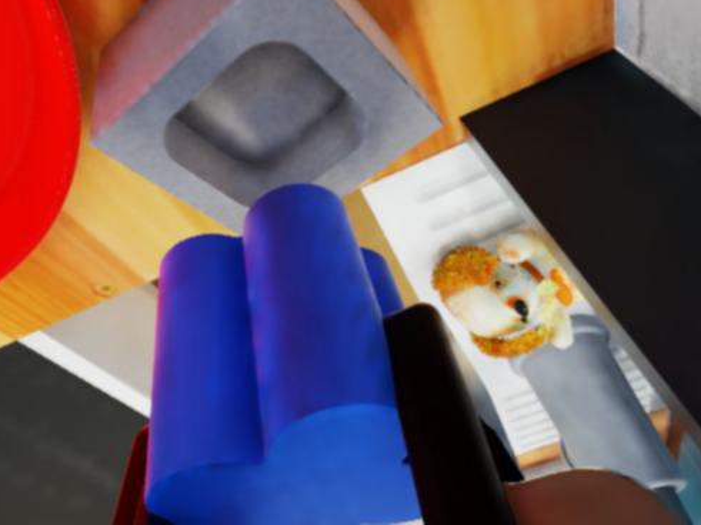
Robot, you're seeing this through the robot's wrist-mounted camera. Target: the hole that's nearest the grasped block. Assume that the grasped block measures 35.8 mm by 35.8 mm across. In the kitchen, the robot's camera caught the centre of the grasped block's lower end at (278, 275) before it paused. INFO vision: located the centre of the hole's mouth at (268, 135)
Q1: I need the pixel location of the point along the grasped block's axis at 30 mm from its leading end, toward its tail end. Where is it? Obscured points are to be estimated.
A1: (304, 431)

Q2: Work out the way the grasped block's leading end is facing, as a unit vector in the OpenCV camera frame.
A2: [-0.11, -0.61, 0.79]

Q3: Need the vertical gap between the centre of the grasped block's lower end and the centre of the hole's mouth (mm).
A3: 30 mm

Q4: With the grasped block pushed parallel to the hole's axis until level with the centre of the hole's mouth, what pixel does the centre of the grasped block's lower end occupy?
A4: (256, 168)

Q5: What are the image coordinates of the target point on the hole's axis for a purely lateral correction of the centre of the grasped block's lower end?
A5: (294, 240)

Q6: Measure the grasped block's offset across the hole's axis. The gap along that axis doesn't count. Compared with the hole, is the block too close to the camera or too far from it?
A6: Too far

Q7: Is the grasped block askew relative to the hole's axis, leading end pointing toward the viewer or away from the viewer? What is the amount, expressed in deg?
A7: away, 6 deg

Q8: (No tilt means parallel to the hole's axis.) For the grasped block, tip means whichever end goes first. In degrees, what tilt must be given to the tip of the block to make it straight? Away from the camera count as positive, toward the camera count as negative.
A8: -6°

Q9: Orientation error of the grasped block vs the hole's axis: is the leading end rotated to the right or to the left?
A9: right

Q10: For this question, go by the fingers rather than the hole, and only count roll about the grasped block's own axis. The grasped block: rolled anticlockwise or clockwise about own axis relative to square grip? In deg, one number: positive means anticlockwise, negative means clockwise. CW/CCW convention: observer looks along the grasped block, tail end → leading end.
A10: 0

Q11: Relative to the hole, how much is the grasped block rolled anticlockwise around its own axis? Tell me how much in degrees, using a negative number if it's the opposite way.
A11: -10

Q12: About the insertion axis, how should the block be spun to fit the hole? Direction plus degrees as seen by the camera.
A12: CCW 10°
